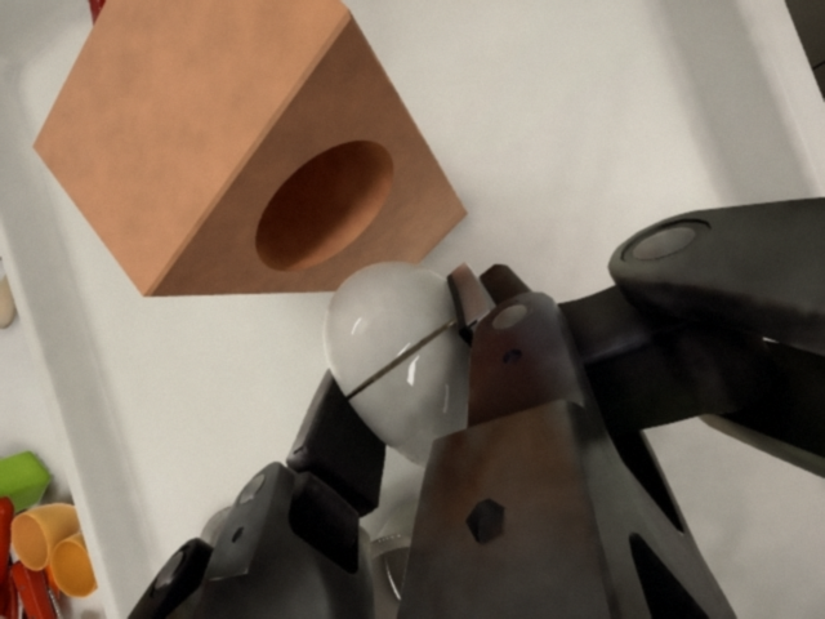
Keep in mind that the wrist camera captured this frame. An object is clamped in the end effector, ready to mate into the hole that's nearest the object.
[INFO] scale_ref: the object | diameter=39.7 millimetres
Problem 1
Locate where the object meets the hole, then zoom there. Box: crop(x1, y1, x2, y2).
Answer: crop(90, 0, 570, 480)
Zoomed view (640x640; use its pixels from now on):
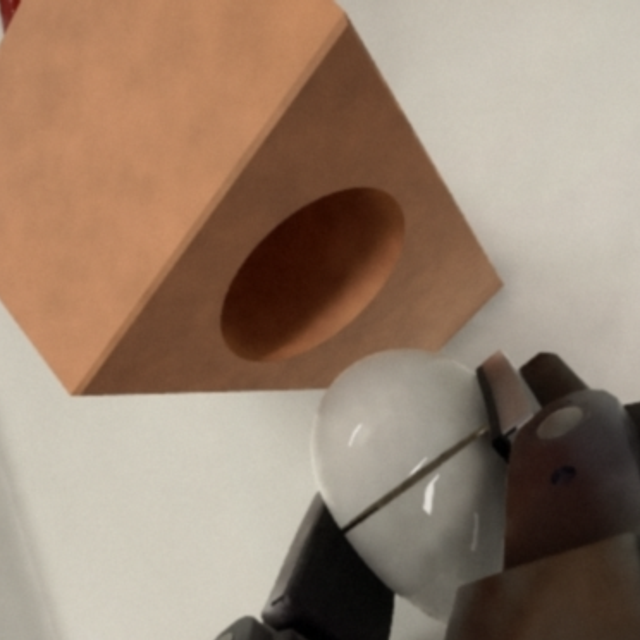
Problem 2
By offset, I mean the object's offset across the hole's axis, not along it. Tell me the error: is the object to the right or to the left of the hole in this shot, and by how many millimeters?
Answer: To the left, 6.1 millimeters
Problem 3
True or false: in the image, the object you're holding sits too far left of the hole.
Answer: True
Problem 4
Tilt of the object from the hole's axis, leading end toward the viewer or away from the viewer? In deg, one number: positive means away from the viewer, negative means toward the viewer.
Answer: -3
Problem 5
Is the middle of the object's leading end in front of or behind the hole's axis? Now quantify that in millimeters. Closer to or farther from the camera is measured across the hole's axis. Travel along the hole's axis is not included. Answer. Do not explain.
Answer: 10.3 mm behind
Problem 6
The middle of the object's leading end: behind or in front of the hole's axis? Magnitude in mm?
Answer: 10.3 mm behind
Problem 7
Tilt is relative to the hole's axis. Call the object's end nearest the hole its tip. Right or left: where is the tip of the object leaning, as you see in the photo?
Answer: right
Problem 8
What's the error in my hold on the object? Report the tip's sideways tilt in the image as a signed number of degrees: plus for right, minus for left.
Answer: 6°
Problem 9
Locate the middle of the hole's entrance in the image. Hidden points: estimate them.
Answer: [322, 285]
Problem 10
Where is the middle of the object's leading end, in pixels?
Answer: [353, 367]
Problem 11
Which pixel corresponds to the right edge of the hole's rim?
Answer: [403, 215]
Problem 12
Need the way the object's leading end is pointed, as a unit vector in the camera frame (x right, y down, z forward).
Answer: [-0.59, -0.80, 0.10]
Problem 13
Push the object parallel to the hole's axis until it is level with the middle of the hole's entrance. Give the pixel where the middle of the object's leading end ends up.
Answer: [315, 325]
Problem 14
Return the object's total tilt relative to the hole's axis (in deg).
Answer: 6
